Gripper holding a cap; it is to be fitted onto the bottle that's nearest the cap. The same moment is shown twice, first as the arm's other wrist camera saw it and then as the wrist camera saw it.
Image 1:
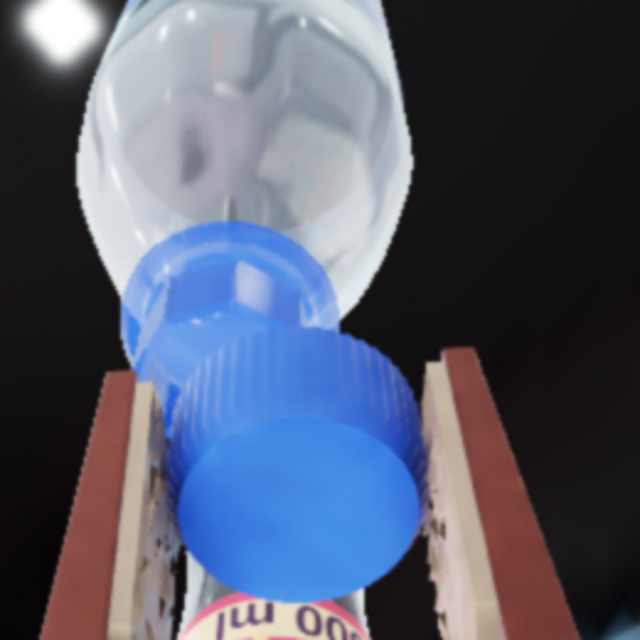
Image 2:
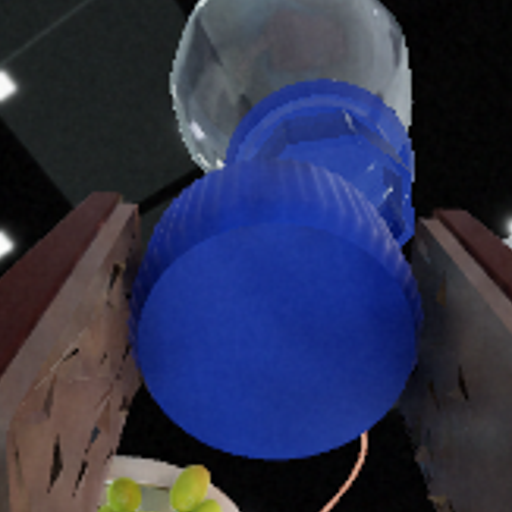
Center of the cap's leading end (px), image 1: (295, 432)
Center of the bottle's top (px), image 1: (224, 383)
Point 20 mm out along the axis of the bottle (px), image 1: (217, 467)
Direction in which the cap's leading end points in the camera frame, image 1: [-0.01, -0.61, 0.79]
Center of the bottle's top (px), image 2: (331, 215)
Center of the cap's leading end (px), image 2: (269, 276)
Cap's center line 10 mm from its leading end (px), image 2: (272, 319)
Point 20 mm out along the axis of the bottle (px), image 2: (355, 288)
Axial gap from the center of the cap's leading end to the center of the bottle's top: 15 mm
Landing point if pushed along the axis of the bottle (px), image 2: (264, 222)
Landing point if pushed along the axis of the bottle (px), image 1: (295, 369)
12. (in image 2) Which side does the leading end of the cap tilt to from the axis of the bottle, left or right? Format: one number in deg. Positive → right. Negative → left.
0
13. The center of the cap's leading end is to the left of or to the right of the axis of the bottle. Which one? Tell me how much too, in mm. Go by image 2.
Left, 10 mm
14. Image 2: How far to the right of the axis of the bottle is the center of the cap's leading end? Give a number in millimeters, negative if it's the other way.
-10
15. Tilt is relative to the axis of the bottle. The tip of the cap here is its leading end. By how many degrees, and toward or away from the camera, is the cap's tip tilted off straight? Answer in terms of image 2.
4 degrees, away from the camera.
